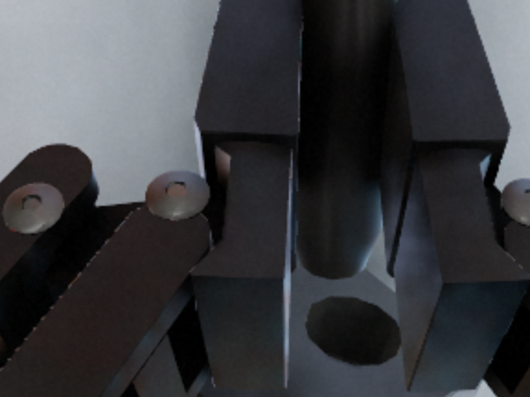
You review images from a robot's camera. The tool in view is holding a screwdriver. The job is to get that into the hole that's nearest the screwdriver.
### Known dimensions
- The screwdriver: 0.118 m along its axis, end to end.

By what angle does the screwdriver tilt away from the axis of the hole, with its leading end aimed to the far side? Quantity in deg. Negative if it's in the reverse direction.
7
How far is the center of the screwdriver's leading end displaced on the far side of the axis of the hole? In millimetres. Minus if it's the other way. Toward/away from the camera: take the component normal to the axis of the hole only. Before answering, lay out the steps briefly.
Leading end at [332, 262], hole at [354, 329]
Gap along the axis ≈ 11.0 mm
Pushed straight in, it lands at [311, 329]
Its miss has a component of 13.5 px to the near side
Scale that way ≈ 5.22 px/mm
Offset = 13.5 / 5.22 = 2.6 mm
Final answer: -2.6
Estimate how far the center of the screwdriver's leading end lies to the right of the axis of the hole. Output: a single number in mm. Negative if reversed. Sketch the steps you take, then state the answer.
Leading end at [332, 262], hole at [354, 329]
Gap along the axis ≈ 11.0 mm
Pushed straight in, it lands at [311, 329]
Its miss has a component of 40.0 px left
Scale that way ≈ 8.08 px/mm
Offset = 40.0 / 8.08 = 5.0 mm
Final answer: -5.0
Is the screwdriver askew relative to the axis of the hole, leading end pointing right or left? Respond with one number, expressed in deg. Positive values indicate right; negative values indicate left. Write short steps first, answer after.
Leading end at [332, 262]
20 mm back along its center line: [341, 111]
If it were straight, that would be at [379, 109]
The difference has a component of 34.6 px left
At about 9.96 px/mm, that's 34.6 / 9.96 = 3.5 mm
Its back end leans asin(3.5 / 20) = 10° that way, so its leading end points right
Final answer: 10
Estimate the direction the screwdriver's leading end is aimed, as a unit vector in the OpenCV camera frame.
[-0.06, 0.91, 0.42]
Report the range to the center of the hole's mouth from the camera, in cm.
9.1 cm
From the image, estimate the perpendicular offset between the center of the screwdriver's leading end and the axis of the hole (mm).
5.6 mm
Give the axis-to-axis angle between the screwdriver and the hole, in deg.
12°
